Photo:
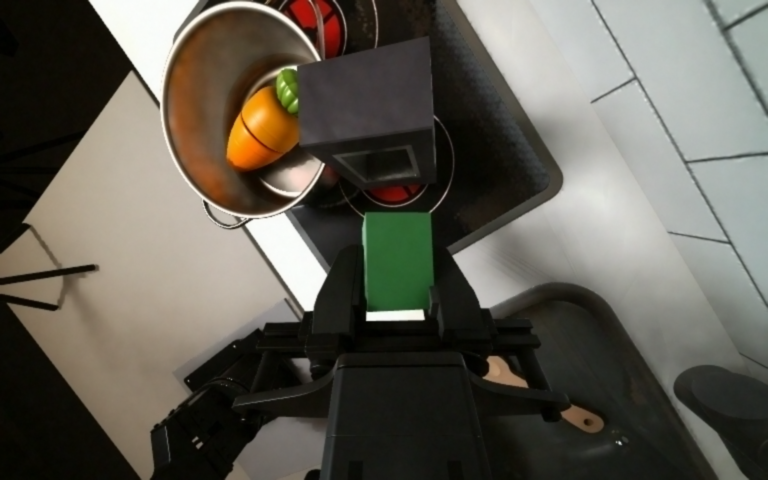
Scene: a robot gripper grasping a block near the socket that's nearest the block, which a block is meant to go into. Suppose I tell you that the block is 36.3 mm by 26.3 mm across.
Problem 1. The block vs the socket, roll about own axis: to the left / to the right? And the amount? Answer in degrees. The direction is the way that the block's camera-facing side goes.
right, 20 deg
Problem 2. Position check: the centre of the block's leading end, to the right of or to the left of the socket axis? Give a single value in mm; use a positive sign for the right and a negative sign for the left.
3.1
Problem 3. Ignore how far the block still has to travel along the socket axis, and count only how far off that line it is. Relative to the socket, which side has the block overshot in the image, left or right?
Right
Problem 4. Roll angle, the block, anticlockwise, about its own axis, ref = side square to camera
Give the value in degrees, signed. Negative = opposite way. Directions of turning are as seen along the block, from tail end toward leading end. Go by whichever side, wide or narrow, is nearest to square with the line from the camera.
-9
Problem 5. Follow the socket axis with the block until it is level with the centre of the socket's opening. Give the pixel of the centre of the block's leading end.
(389, 167)
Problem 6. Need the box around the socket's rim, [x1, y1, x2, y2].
[340, 148, 416, 180]
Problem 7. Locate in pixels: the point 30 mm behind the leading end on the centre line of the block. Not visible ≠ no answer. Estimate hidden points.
(393, 286)
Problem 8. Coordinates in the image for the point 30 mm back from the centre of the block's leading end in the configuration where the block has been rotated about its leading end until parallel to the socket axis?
(394, 285)
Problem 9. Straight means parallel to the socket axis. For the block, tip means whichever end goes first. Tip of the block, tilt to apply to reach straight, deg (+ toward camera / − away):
5°
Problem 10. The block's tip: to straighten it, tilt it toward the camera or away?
Toward, by 5°.
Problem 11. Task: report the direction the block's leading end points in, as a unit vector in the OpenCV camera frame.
[-0.02, -0.99, 0.11]
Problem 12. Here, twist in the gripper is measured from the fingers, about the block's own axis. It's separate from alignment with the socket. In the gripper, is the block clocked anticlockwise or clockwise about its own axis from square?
clockwise
